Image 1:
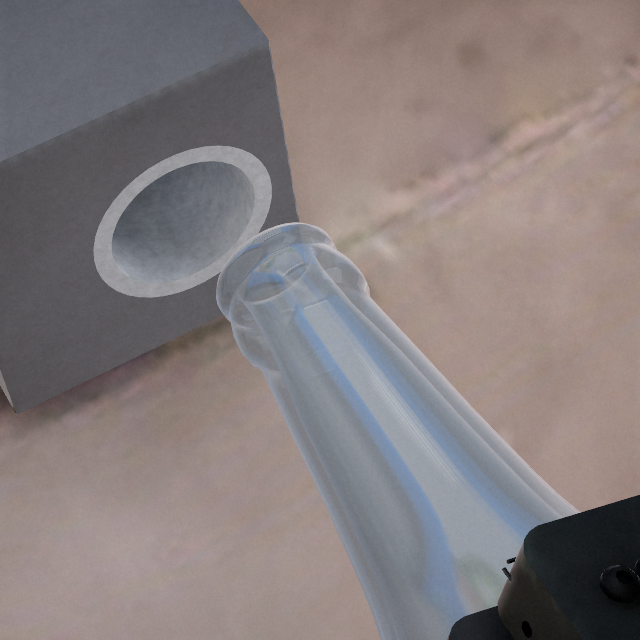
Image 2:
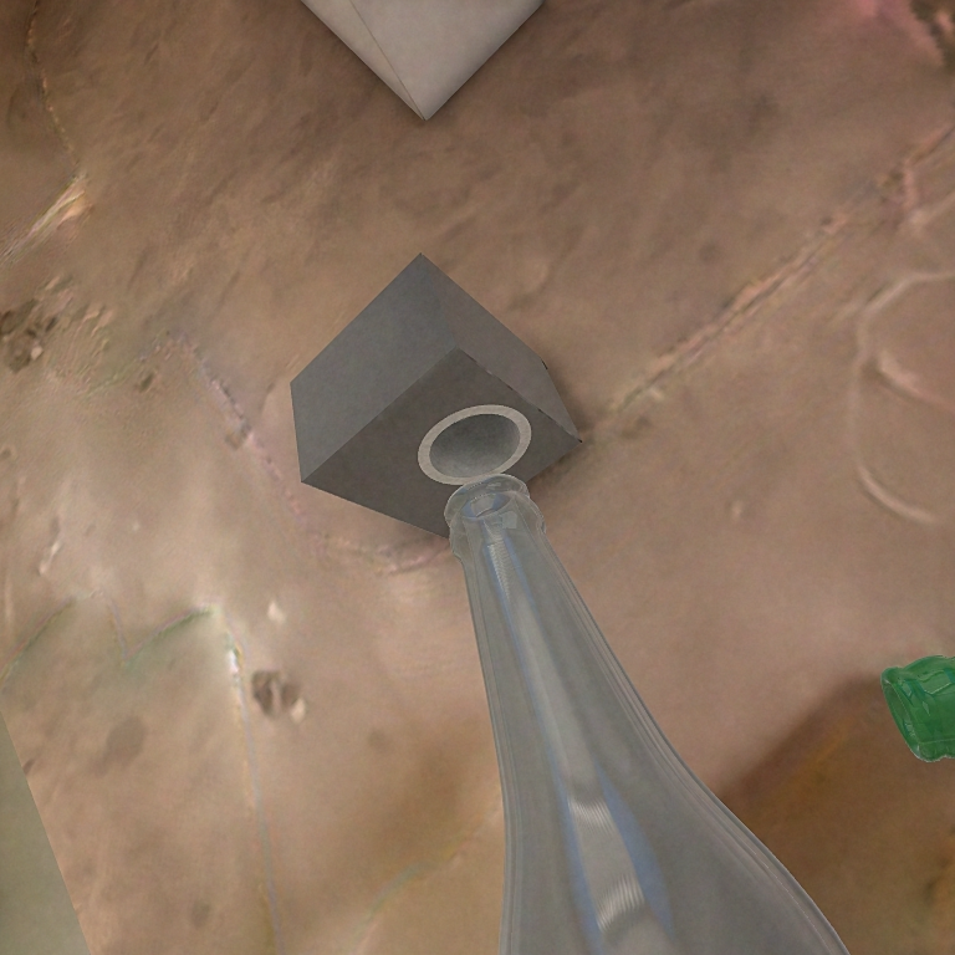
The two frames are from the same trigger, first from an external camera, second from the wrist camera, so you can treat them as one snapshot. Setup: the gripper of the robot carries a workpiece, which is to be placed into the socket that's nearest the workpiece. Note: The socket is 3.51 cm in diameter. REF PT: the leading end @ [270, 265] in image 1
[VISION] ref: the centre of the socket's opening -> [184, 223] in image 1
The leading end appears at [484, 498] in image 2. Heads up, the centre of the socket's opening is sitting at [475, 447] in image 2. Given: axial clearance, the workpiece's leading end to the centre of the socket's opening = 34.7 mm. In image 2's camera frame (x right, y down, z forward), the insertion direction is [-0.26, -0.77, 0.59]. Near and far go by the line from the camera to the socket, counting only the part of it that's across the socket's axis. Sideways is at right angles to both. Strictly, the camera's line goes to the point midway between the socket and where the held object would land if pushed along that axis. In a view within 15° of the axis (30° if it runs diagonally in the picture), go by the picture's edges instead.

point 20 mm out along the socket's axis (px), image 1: [224, 282]
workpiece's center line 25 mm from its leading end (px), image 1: [327, 351]
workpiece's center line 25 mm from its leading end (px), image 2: [509, 567]
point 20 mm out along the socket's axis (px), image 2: [490, 489]
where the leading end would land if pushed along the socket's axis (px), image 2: [457, 419]
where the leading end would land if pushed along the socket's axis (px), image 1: [196, 161]

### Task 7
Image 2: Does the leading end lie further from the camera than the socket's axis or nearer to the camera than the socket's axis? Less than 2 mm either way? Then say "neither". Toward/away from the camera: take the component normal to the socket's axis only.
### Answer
nearer

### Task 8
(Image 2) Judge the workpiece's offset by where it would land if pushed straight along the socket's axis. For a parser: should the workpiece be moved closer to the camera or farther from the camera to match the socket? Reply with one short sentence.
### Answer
It should be moved farther from the camera.

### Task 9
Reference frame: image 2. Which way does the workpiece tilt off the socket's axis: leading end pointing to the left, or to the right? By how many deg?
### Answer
left, 1 degree

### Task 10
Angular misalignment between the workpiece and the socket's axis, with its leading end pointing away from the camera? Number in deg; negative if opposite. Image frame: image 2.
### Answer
-3

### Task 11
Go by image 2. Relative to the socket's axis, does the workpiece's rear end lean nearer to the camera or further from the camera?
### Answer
further

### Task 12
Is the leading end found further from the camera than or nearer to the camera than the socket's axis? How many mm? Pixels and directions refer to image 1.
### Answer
nearer, 15.0 mm

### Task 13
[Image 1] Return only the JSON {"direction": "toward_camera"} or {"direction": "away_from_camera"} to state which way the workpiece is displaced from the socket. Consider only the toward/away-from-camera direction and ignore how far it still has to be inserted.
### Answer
{"direction": "toward_camera"}

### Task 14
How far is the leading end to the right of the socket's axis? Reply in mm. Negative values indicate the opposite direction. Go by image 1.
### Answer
+10.0

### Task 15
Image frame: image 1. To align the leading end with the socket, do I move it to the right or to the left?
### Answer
left
